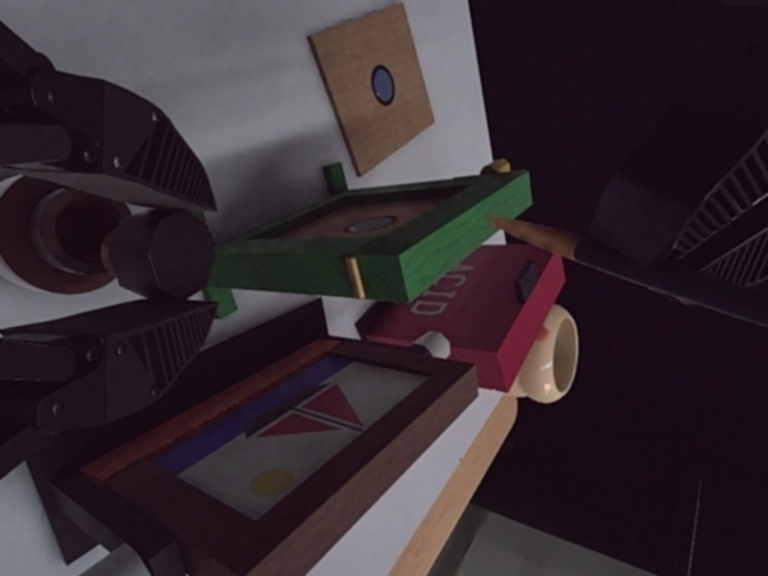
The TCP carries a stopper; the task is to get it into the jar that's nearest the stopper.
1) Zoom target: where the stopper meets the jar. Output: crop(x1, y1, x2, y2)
crop(40, 190, 240, 390)
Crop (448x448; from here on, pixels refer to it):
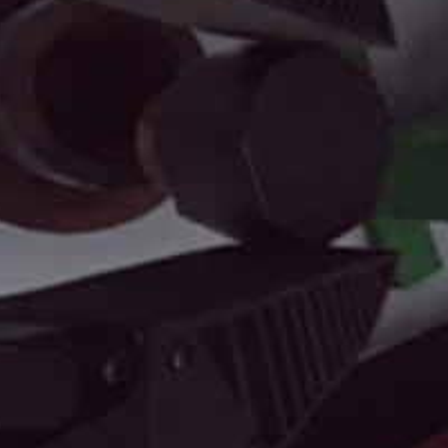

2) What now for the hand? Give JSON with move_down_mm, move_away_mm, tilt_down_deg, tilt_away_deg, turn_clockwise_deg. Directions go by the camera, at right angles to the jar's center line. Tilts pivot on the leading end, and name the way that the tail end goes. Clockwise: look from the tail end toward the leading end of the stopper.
{"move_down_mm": -9.1, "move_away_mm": -3.3, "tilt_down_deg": -2, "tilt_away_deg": -17, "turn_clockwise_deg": 0}

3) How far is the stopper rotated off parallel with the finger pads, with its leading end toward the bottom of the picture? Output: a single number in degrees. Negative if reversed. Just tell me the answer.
0

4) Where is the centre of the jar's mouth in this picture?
(116, 90)

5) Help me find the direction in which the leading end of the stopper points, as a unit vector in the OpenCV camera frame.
[-0.94, -0.05, 0.35]

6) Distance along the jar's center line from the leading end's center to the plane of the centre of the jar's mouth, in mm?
17.1 mm

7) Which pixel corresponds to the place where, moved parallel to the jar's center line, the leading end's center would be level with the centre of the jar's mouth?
(142, 141)

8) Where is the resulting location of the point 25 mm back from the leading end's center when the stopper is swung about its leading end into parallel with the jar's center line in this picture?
(263, 142)
